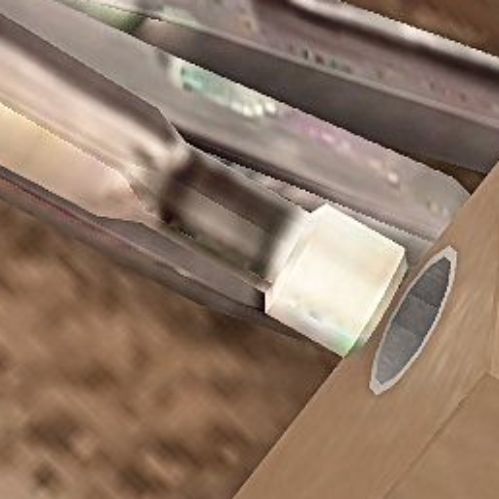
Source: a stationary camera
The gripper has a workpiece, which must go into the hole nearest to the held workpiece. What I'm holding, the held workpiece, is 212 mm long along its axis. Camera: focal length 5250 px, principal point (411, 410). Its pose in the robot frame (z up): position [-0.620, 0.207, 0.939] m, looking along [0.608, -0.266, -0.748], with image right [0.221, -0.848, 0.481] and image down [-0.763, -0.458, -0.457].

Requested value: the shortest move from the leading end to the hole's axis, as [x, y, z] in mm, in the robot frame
[-7.1, 0.0, 9.3]
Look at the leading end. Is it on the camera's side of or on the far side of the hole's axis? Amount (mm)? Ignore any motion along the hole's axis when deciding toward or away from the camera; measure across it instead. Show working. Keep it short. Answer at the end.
Leading end at (383, 307), hole at (413, 320)
Gap along the axis ≈ 2.1 mm
Pushed straight in, it lands at (395, 314)
Its miss has a component of 19.0 px away from the camera
Scale that way ≈ 1.62 px/mm
Offset = 19.0 / 1.62 = 11.7 mm
=> far side, 11.7 mm
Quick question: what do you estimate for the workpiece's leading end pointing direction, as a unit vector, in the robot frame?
[-0.13, -0.98, 0.13]
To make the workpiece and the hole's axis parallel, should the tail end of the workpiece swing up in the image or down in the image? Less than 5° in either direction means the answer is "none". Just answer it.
none
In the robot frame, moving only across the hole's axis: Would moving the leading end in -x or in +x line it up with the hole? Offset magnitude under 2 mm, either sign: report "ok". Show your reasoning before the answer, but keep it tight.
Move down in the image ≈ -0.5 mm, along [-0.77, 0.00, -0.64]
Move away from the camera ≈ -11.7 mm, along [0.64, 0.00, -0.77]
x: -0.5 × -0.77 + -11.7 × 0.64 = -7.1 mm
=> -x
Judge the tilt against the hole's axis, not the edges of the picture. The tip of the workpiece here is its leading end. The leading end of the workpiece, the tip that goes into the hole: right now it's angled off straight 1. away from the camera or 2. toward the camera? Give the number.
2
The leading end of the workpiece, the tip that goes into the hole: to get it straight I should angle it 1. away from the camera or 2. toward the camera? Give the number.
1
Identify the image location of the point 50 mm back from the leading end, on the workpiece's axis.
(109, 152)
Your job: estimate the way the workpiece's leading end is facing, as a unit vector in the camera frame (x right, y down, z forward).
[0.87, 0.49, 0.08]
